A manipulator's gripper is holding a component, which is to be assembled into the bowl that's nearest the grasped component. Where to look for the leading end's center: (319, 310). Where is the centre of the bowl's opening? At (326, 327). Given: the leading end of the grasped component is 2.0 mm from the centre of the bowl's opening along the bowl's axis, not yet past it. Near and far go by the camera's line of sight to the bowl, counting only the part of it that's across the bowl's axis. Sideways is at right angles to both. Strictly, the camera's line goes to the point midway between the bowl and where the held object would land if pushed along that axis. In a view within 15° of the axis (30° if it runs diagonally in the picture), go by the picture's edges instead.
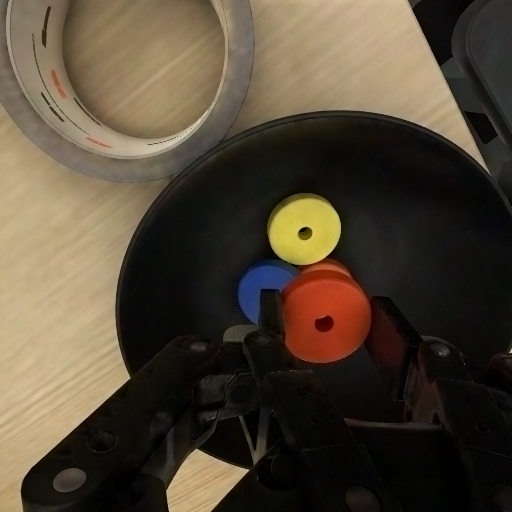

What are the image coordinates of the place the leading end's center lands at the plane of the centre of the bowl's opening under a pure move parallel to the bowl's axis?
(318, 307)
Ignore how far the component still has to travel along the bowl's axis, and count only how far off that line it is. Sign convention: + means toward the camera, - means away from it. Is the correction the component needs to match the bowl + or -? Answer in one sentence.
The correction is -.
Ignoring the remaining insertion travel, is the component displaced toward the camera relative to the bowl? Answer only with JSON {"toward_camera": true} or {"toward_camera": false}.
{"toward_camera": true}
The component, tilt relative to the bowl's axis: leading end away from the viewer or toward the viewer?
away
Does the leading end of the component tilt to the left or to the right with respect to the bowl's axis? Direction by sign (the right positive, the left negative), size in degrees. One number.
1
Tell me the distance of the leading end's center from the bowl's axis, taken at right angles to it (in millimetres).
10.0
